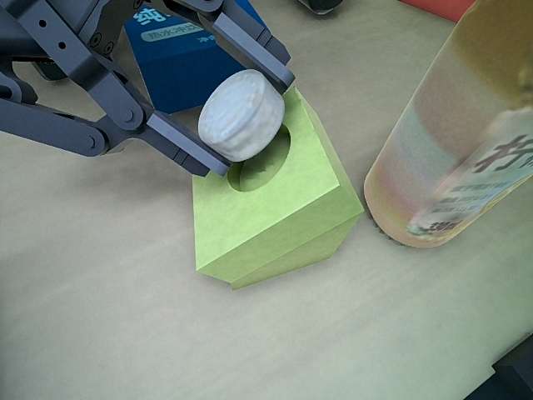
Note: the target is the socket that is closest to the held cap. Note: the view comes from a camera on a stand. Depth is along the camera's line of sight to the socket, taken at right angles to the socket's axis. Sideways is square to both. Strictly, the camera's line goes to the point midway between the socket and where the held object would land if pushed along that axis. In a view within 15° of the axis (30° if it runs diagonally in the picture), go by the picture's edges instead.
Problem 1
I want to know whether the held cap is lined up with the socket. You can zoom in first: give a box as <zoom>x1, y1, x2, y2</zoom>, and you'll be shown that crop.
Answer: <zoom>160, 30, 330, 200</zoom>
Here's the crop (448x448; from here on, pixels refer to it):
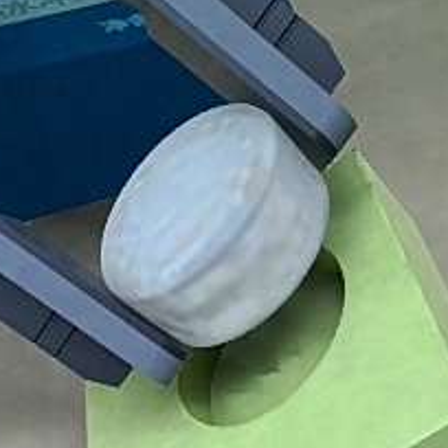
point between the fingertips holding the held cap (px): (229, 238)
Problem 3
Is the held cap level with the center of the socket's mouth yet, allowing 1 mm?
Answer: no
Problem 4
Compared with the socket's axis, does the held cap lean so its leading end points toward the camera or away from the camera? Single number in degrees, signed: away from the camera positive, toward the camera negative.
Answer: +1
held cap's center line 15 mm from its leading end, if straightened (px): (184, 201)
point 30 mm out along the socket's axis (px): (140, 235)
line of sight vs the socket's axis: 54°
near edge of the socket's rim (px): (306, 379)
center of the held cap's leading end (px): (241, 254)
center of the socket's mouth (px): (255, 330)
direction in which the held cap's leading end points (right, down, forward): [0.59, 0.42, 0.69]
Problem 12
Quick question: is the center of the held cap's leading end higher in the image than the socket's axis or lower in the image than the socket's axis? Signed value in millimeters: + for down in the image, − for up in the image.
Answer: -8.8
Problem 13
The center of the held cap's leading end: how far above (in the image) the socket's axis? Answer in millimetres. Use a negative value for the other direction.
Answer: +8.8
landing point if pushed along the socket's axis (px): (280, 290)
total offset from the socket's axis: 9.1 mm
